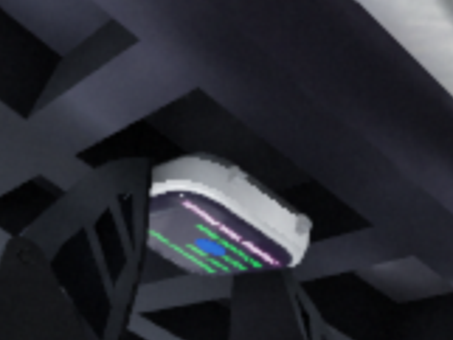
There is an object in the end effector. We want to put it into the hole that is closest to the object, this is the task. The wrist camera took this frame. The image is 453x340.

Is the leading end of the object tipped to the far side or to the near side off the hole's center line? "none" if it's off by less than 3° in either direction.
near side
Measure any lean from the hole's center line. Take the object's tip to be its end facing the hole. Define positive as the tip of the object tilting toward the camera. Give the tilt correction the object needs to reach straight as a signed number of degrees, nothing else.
-5
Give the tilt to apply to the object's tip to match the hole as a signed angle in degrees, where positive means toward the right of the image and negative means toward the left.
-2°
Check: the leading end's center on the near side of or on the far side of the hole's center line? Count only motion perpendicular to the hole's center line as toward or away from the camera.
near side
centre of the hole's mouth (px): x=217, y=190
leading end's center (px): x=214, y=197
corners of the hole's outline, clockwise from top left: x=73, y=154, x=198, y=85, x=376, y=226, x=232, y=264
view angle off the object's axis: 66°
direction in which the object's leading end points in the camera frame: [0.31, -0.75, 0.58]
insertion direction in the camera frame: [0.25, -0.72, 0.65]
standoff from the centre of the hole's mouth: 4 mm
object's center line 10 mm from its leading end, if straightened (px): x=201, y=232
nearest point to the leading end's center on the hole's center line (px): x=213, y=204
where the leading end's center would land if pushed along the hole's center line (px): x=218, y=183
